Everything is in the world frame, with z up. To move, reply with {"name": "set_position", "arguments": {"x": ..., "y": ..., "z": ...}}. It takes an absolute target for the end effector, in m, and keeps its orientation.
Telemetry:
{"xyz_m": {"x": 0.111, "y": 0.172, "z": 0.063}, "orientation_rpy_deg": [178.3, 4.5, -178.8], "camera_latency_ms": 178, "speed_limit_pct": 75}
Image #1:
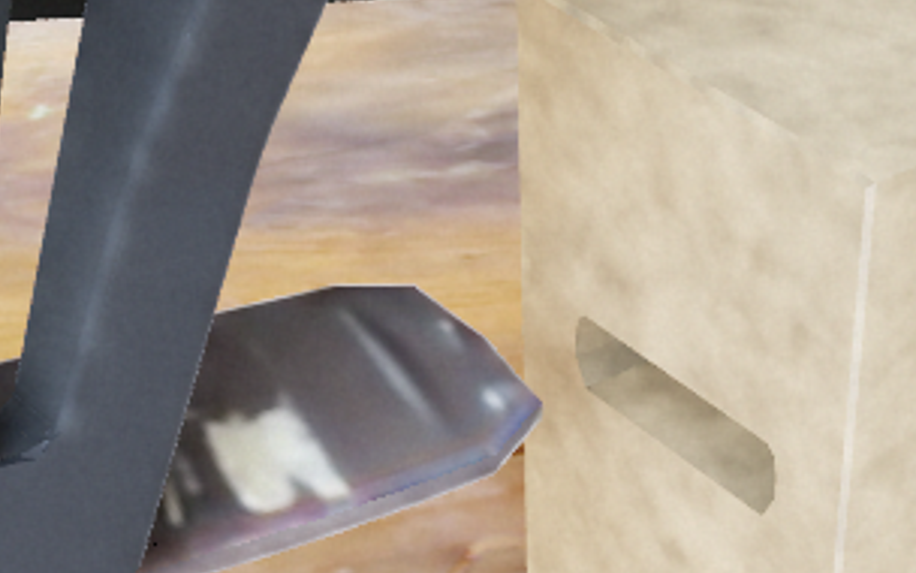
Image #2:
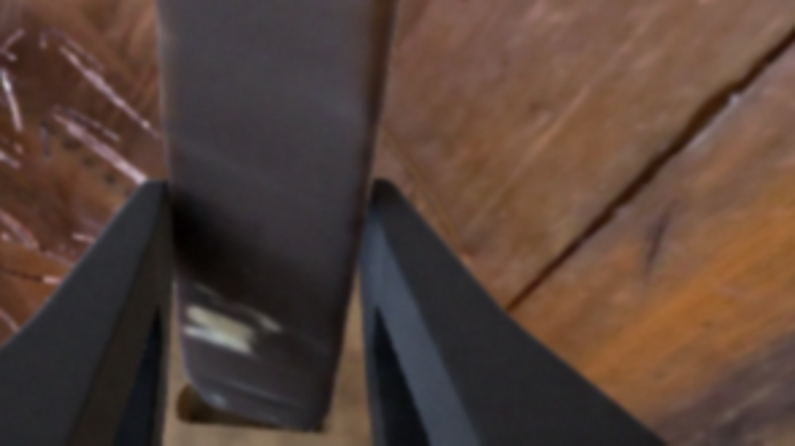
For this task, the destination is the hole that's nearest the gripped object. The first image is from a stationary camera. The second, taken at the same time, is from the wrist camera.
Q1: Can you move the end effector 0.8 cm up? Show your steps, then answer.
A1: Now at {"x": 0.111, "y": 0.172, "z": 0.063}
Move by {"x": 0.000, "y": 0.000, "z": 0.008}
x: 0.111 + 0.000 = 0.111
y: 0.172 + 0.000 = 0.172
z: 0.063 + 0.008 = 0.071
=> {"name": "set_position", "arguments": {"x": 0.111, "y": 0.172, "z": 0.071}}
